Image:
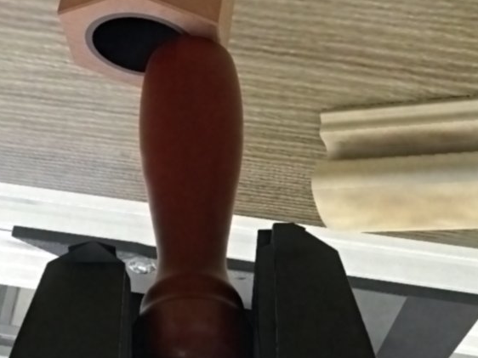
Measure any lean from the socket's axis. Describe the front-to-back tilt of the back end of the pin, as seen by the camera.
Leaning toward the camera

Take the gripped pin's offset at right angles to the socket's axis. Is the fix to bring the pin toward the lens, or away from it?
Away from the lens, 1 mm.

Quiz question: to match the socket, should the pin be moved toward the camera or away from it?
Away from it

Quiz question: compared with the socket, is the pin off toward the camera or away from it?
Toward it

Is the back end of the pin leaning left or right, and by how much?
Right, 6°

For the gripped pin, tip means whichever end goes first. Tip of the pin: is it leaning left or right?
Left.

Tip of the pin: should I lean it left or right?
Right.

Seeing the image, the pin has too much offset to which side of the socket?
The right
